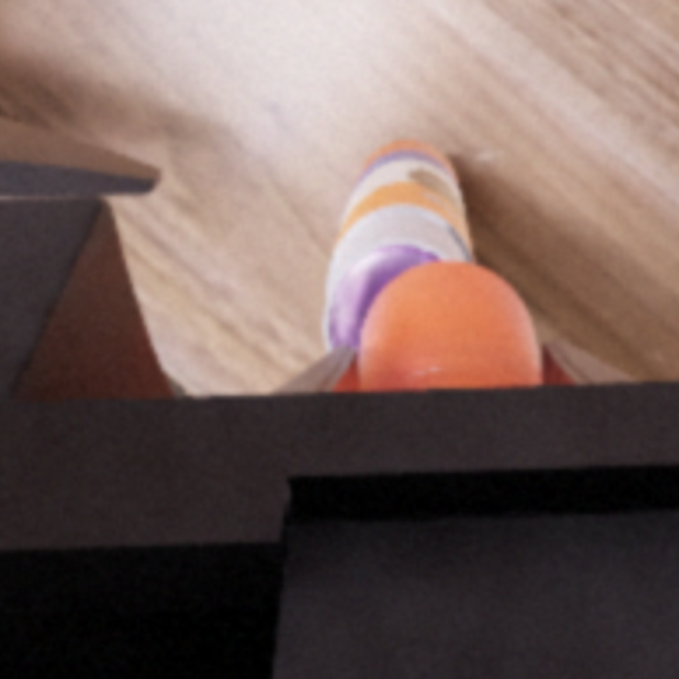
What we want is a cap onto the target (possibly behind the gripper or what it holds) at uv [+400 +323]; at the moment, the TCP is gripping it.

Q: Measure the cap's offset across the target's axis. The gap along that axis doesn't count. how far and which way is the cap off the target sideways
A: 7 mm right
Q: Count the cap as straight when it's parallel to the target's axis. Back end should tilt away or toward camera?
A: toward
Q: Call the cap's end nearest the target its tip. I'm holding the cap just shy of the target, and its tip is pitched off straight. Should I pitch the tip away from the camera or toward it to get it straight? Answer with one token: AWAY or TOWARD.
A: AWAY
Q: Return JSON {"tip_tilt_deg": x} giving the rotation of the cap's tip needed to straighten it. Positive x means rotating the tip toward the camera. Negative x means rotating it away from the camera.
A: {"tip_tilt_deg": -13}
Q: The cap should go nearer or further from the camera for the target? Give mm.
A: Nearer, 2 mm.
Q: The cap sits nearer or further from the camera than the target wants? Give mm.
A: Further, 2 mm.
